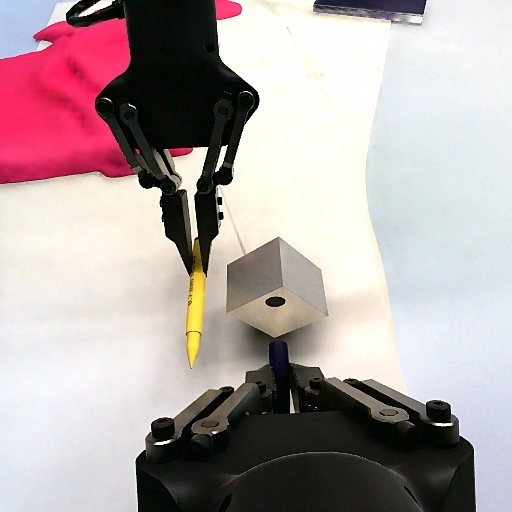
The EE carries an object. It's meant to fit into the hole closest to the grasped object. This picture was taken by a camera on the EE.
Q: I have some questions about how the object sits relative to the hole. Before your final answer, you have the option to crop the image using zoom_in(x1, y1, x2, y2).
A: zoom_in(190, 250, 370, 430)
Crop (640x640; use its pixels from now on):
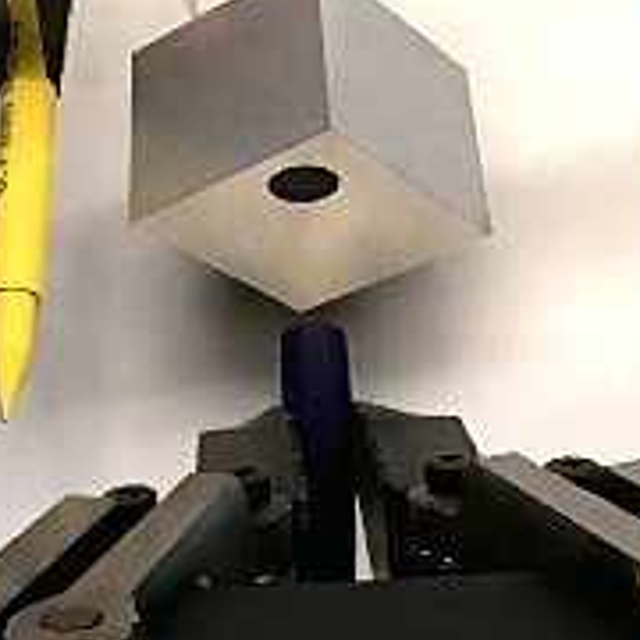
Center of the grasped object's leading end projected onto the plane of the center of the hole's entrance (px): [302, 194]
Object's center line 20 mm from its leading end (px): [320, 463]
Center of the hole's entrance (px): [303, 184]
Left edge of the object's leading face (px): [276, 335]
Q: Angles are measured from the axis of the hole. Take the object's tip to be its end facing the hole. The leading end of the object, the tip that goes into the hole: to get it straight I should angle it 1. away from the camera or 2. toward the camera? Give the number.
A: 1
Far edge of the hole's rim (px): [305, 202]
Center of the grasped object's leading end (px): [312, 333]
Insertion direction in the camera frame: [-0.03, -0.79, 0.61]
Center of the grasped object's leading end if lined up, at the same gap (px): [313, 325]
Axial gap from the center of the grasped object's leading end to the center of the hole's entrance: 26 mm
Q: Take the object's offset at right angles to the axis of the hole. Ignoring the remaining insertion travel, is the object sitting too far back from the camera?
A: Yes.
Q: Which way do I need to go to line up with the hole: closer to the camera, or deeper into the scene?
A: Closer to the camera.
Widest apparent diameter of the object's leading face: 70 px
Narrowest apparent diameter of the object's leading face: 21 px
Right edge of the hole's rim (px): [340, 182]
